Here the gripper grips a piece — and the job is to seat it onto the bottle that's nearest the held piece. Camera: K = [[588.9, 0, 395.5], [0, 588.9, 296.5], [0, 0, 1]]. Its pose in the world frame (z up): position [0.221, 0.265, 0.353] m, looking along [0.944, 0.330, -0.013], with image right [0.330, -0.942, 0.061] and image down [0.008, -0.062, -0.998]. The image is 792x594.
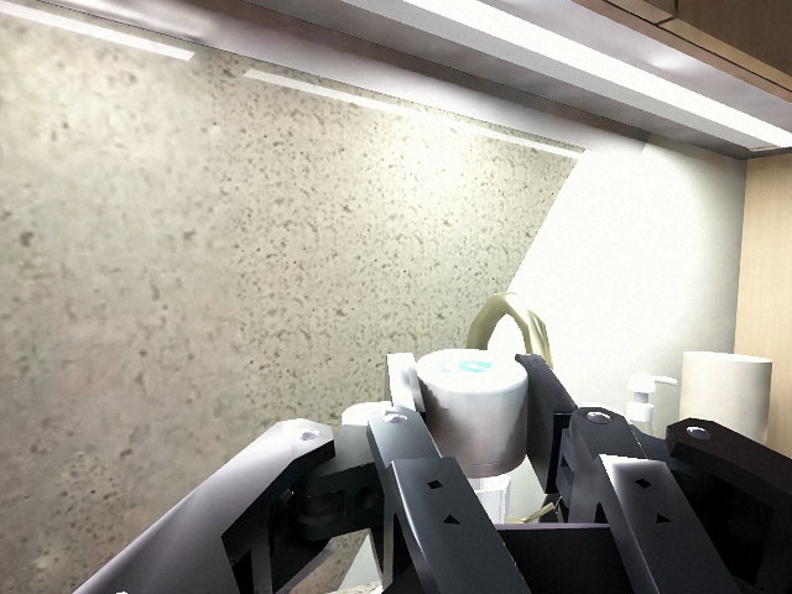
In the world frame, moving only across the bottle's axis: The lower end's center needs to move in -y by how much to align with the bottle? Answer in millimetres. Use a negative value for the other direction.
-0.5

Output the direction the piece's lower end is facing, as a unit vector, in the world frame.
[0.25, 0.06, -0.97]

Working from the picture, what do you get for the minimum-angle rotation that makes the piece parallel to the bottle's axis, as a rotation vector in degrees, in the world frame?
[-3, 15, 0]

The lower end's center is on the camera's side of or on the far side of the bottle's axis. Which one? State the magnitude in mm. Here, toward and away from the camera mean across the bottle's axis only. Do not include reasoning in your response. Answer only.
Camera's side, 0.5 mm

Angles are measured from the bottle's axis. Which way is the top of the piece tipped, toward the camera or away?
toward
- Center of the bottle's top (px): (462, 476)
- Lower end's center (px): (465, 446)
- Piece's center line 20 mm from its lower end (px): (470, 378)
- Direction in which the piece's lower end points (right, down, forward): [-0.03, 0.96, 0.27]
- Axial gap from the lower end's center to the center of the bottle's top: 8.5 mm
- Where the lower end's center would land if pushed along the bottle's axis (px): (464, 476)
